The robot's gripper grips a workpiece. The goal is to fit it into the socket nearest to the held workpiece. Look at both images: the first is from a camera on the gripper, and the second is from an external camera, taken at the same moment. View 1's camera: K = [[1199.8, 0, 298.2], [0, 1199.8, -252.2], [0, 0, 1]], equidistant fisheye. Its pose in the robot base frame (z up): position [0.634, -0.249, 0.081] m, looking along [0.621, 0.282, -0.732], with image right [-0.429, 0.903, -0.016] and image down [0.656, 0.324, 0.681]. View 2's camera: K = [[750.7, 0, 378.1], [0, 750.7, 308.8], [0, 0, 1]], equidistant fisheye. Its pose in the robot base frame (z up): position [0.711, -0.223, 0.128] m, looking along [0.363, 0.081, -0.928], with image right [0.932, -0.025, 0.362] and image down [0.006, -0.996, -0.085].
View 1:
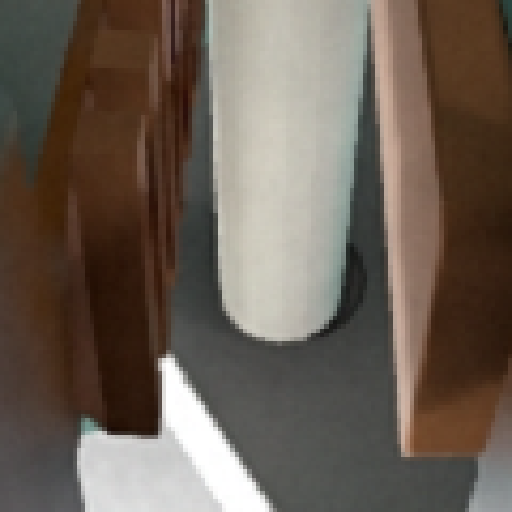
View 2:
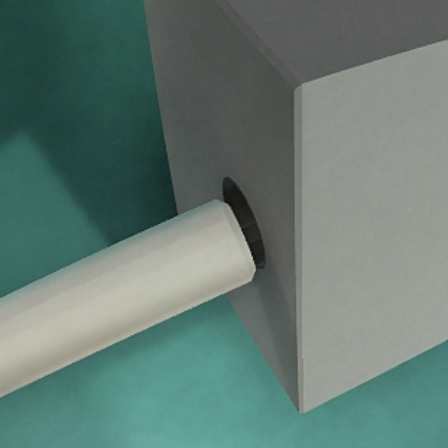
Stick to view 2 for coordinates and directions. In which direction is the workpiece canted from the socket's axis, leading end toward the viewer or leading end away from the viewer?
toward
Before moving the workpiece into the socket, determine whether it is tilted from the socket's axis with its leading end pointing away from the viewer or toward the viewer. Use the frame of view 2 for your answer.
toward
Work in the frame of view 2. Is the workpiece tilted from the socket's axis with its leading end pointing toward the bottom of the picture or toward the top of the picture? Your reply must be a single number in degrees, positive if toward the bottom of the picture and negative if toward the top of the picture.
-1.0
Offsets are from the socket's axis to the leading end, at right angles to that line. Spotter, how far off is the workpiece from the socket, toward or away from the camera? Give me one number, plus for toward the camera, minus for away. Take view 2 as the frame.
+2.6 mm
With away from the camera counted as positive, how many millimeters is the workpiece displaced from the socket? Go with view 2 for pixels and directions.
-2.6 mm
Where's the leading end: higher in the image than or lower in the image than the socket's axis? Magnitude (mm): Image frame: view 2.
lower, 1.4 mm
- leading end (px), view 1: (280, 296)
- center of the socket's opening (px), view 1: (299, 278)
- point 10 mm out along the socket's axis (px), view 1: (302, 235)
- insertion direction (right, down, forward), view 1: [-0.02, 0.73, 0.68]
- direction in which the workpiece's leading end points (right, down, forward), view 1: [-0.03, 0.83, 0.55]
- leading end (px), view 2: (241, 236)
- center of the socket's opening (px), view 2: (243, 223)
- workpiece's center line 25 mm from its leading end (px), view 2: (50, 323)
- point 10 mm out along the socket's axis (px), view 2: (168, 254)
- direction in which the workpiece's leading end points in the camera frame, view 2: [0.89, -0.41, 0.21]
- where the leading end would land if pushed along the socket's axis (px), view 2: (252, 231)
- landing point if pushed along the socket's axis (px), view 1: (280, 302)
